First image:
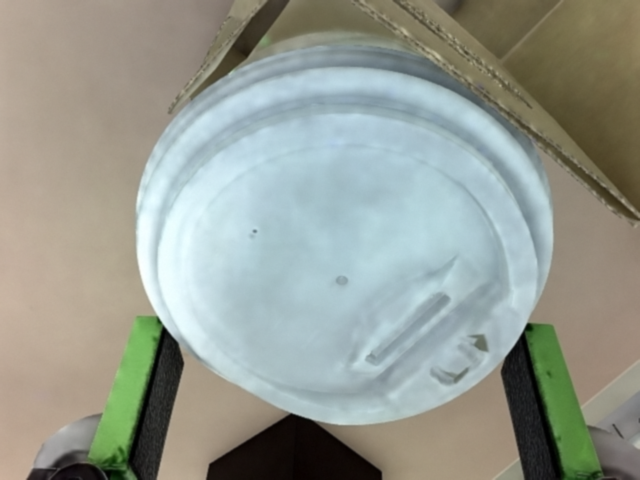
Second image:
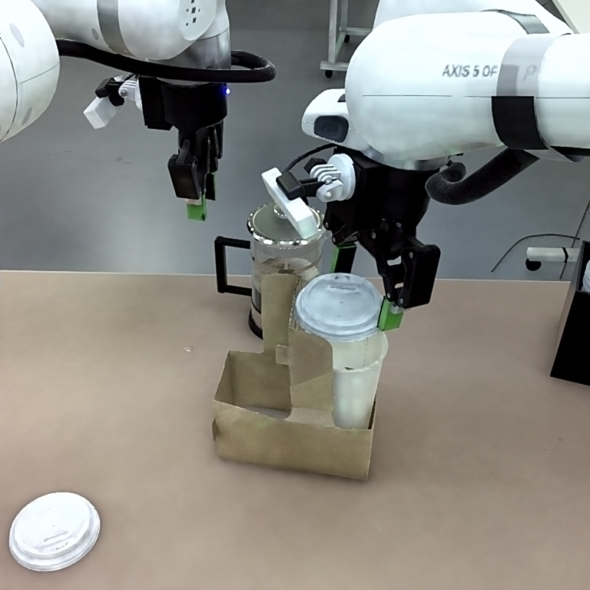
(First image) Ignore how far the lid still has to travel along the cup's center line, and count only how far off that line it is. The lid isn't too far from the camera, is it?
No, it isn't.
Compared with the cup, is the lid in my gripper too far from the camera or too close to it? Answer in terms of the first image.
It's too close to the camera.
